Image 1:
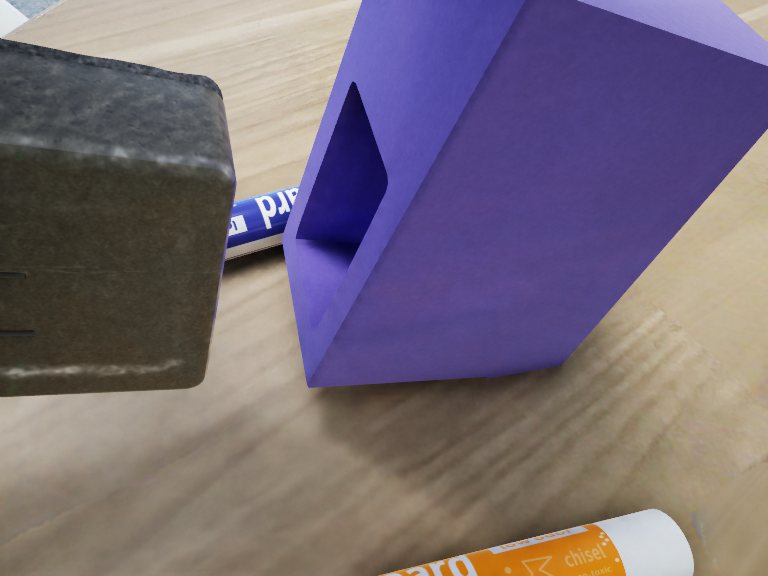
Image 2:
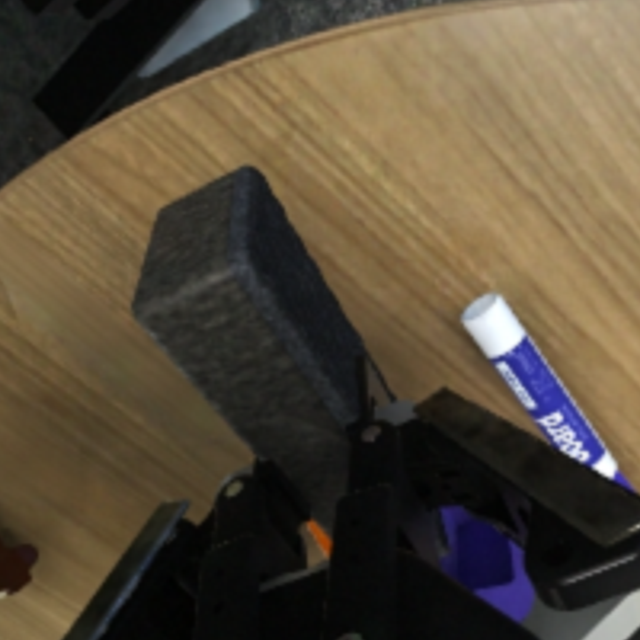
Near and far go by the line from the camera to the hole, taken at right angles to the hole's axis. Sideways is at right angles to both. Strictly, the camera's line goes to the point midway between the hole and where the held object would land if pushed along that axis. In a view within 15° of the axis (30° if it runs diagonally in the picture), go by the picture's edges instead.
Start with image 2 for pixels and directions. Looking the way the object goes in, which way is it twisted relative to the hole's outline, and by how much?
Counterclockwise, 10°
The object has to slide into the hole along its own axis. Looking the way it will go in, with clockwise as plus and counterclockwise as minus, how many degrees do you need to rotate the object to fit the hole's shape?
+10°
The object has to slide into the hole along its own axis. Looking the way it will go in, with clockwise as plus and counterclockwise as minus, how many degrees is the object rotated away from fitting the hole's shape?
-10°
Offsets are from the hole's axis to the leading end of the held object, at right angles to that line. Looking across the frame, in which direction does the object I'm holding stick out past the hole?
To the left.
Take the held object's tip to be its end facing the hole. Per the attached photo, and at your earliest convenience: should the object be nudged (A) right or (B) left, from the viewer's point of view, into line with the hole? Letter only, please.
A
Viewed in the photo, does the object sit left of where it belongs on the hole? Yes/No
Yes
